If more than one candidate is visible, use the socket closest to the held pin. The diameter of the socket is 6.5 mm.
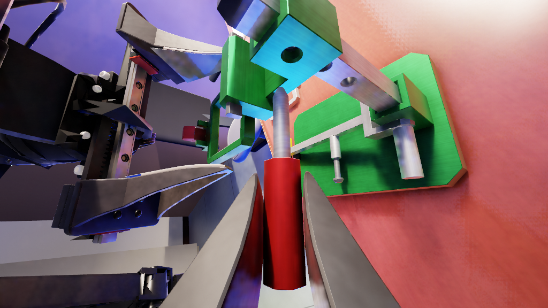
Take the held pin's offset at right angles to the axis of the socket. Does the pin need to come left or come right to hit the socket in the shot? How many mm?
Right, 5 mm
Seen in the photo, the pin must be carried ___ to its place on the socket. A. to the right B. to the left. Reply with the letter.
A
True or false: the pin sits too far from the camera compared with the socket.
True
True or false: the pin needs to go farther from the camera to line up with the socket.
False
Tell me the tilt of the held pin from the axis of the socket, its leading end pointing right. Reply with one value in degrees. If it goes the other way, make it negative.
1.4
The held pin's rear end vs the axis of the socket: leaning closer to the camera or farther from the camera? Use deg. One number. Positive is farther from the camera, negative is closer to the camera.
-0.7
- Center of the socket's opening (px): (291, 54)
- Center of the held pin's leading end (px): (280, 88)
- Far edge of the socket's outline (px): (291, 61)
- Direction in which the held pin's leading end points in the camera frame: [-0.01, -0.96, 0.29]
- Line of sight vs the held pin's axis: 54.9°
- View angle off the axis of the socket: 47.4°
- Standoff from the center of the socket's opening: 13 mm
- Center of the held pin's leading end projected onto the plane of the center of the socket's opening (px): (279, 60)
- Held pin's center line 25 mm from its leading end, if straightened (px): (283, 150)
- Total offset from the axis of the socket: 6 mm
